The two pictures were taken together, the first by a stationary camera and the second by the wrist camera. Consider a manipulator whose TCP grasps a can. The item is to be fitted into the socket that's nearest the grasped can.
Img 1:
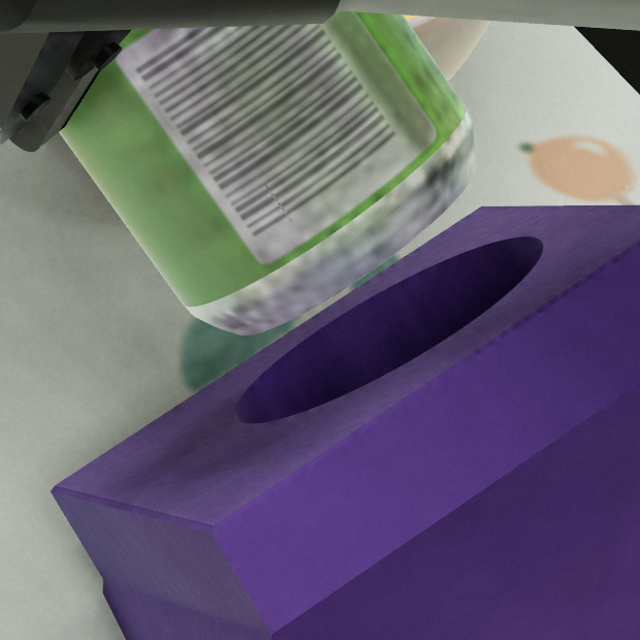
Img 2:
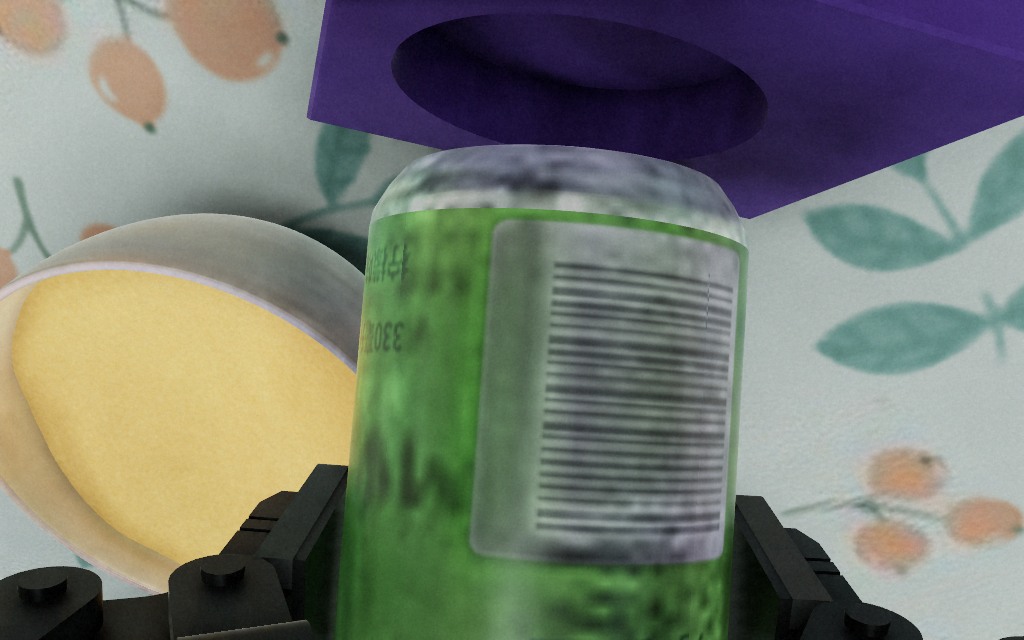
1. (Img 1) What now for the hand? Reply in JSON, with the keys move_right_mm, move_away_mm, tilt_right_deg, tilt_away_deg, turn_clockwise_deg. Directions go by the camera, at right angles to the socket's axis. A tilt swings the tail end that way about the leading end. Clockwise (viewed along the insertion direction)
{"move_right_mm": -1.8, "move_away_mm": 2.1, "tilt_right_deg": 5, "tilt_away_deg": 0, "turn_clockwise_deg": 0}
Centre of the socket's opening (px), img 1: [387, 328]
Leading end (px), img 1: [355, 249]
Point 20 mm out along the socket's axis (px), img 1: [329, 226]
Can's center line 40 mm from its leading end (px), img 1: [217, 53]
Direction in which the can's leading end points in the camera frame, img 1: [0.56, 0.80, 0.22]
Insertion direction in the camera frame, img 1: [0.48, 0.85, 0.22]
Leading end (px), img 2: [561, 185]
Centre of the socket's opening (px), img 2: [576, 100]
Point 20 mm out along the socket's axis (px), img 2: [558, 222]
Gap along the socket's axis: 14.9 mm
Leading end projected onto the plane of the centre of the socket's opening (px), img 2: [575, 94]
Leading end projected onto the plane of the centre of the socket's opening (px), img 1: [398, 325]
